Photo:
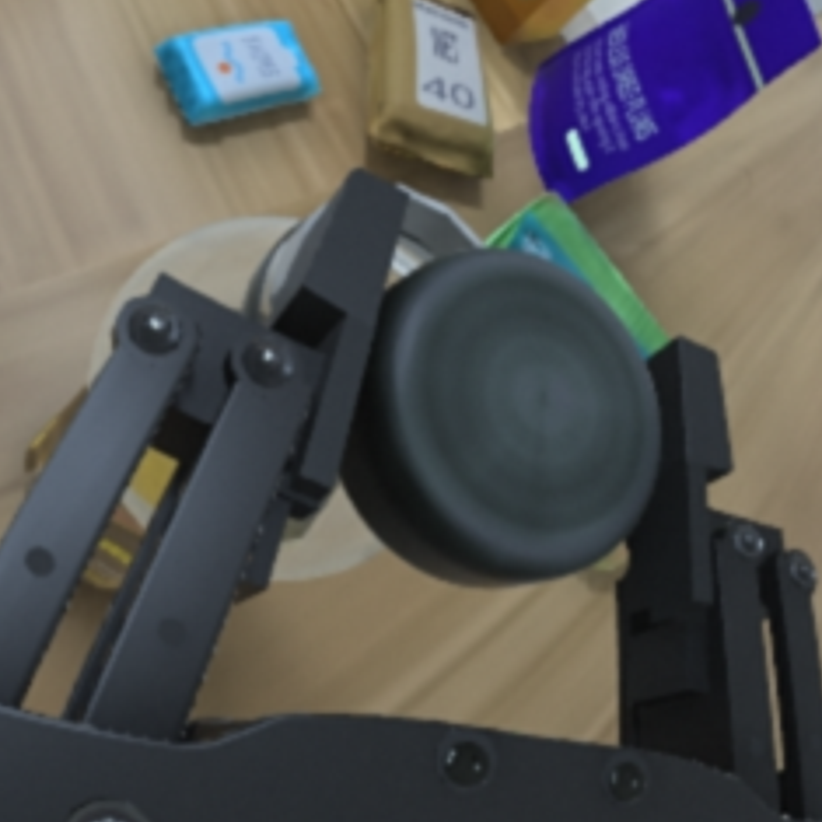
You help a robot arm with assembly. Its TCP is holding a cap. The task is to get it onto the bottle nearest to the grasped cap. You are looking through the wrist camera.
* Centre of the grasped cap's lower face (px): [480, 425]
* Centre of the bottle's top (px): [410, 292]
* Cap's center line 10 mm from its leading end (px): [528, 405]
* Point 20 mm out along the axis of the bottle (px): [492, 232]
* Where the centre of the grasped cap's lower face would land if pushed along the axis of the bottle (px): [443, 441]
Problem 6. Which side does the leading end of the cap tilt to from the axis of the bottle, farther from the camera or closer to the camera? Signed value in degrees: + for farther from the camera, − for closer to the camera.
2
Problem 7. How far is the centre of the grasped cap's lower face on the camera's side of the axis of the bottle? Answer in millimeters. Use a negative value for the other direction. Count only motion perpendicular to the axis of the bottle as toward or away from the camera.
8
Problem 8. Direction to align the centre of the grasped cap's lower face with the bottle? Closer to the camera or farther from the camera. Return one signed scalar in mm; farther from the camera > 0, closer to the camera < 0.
8
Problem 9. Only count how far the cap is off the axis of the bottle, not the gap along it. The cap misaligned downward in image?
Yes
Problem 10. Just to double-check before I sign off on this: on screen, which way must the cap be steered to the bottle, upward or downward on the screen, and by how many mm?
Upward, 20 mm
